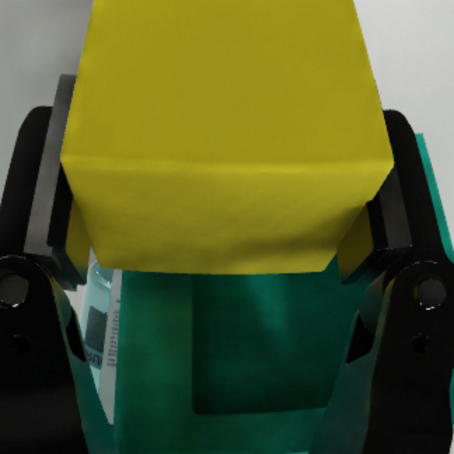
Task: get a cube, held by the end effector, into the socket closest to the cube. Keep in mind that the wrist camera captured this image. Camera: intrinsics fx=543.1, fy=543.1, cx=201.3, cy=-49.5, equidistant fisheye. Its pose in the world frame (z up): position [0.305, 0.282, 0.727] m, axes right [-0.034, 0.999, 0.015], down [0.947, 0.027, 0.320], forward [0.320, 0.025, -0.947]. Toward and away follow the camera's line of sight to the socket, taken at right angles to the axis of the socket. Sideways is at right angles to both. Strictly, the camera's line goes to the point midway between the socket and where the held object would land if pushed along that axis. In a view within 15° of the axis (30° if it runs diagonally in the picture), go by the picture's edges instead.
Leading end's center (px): (212, 177)
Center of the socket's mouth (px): (301, 306)
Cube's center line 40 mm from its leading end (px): (223, 74)
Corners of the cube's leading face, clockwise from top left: (121, 91), (303, 96), (325, 272), (98, 269)
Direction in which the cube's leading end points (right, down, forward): [-0.03, 0.79, 0.62]
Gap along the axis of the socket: 10.5 mm
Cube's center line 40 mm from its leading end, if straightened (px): (224, 77)
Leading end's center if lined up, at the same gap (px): (310, 295)
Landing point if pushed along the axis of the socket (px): (210, 195)
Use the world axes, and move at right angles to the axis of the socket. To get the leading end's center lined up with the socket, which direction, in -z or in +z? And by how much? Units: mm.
+z, 28.6 mm
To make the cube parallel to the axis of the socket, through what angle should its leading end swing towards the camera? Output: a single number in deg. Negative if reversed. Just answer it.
-0.9
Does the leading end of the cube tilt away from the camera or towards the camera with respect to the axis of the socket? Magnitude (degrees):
Towards, 0.9°
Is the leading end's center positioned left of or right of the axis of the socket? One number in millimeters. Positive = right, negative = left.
-30.1
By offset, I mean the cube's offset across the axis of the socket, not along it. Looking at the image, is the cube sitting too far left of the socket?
Yes
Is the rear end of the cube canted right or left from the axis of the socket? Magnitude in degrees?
Left, 0.5°
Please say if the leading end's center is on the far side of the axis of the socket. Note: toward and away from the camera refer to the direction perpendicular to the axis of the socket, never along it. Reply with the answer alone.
Yes
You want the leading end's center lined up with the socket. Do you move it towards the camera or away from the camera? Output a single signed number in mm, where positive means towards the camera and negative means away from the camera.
21.1
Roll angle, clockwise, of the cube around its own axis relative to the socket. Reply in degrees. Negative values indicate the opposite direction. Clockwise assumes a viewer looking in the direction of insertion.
1.1
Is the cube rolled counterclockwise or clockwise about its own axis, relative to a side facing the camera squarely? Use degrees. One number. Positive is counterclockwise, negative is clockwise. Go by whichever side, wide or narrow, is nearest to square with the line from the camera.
5.3
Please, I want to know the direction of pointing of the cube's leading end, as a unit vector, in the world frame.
[0.94, 0.00, -0.33]
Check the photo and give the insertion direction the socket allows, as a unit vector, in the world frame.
[0.94, 0.00, -0.35]
